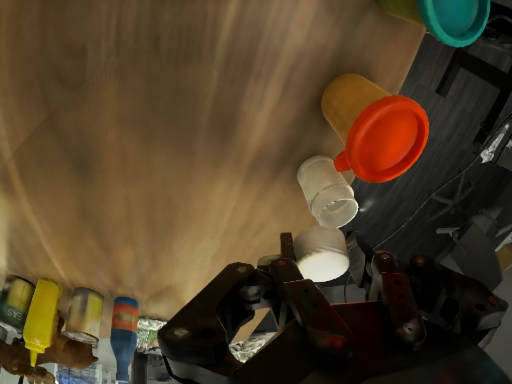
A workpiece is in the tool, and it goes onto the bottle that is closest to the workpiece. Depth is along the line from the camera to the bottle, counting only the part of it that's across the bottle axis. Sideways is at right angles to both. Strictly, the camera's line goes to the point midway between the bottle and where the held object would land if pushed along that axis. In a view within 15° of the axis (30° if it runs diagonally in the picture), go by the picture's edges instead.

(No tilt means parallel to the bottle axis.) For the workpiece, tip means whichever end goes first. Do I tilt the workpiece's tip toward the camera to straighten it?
Yes.
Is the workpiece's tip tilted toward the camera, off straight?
No.
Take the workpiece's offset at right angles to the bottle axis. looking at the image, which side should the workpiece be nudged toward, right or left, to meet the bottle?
right
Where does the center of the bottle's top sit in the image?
(338, 214)
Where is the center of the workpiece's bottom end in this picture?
(318, 242)
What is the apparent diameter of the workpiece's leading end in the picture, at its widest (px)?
52 px
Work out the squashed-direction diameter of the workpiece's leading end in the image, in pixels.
32 px
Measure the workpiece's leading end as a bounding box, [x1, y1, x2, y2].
[292, 224, 344, 257]
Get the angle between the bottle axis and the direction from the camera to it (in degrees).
54°
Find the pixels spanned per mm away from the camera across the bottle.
0.9
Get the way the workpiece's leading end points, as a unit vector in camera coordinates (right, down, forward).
[0.03, -0.65, 0.76]
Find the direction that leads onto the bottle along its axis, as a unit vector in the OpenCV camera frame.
[-0.16, -0.67, 0.73]
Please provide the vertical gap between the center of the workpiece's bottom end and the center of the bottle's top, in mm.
15.5 mm
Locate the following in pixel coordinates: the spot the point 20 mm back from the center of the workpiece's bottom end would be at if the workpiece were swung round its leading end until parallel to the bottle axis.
(329, 269)
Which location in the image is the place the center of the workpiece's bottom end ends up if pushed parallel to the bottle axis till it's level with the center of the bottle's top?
(311, 224)
